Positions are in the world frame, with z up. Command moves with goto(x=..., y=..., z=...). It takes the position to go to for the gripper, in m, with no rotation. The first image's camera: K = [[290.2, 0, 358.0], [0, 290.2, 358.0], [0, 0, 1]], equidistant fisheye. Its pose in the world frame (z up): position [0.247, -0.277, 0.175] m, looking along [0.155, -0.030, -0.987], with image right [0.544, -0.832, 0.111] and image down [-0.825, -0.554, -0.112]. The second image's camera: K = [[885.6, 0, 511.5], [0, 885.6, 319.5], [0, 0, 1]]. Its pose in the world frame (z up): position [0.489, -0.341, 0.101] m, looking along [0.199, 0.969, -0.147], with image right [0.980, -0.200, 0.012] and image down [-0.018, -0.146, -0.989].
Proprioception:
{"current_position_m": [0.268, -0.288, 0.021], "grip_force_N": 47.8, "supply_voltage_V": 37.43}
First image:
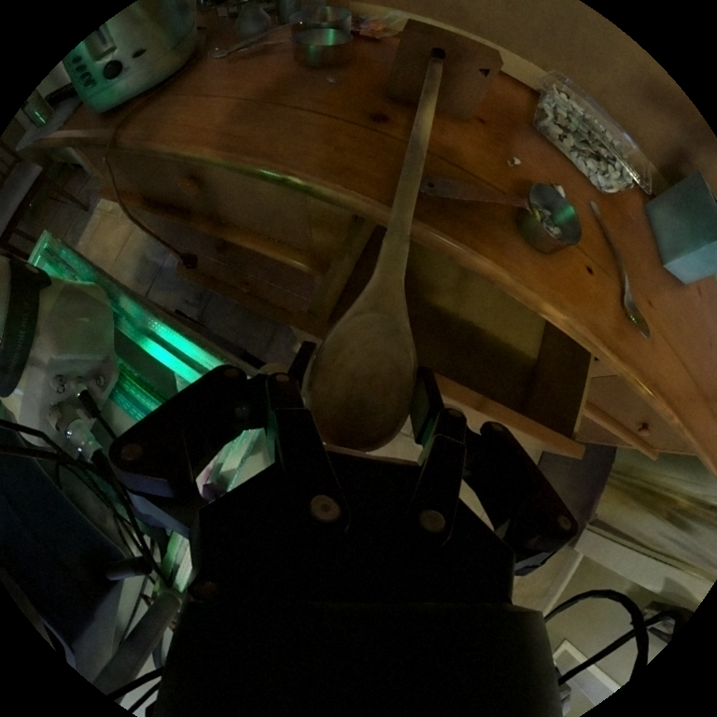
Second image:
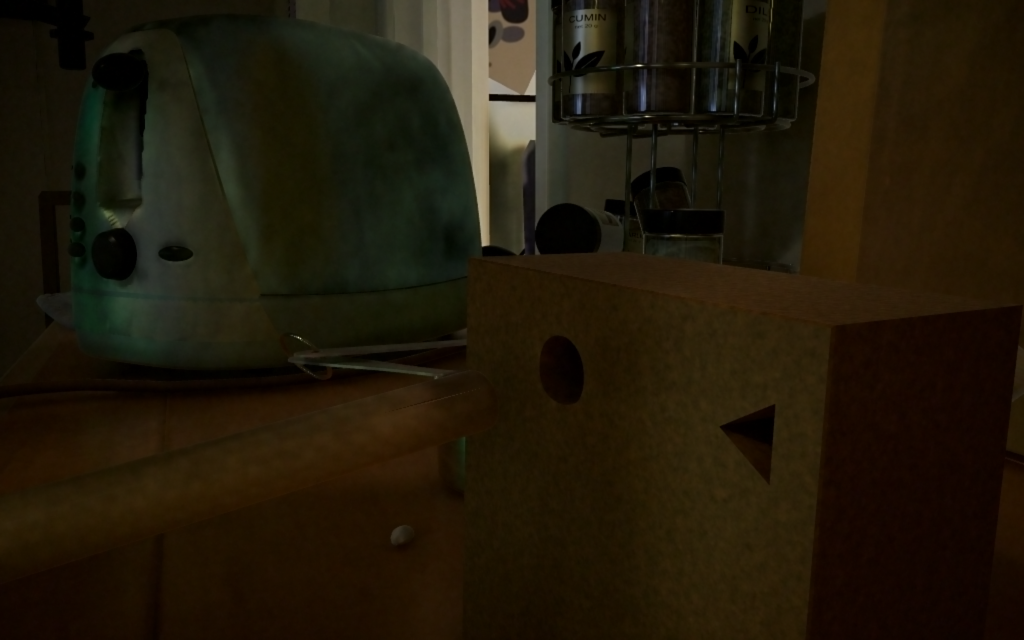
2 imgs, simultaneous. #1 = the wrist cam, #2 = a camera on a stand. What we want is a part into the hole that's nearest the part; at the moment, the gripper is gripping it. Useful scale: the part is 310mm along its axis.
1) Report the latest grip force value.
47.8 N
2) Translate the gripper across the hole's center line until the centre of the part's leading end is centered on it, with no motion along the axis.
goto(x=0.268, y=-0.288, z=0.024)
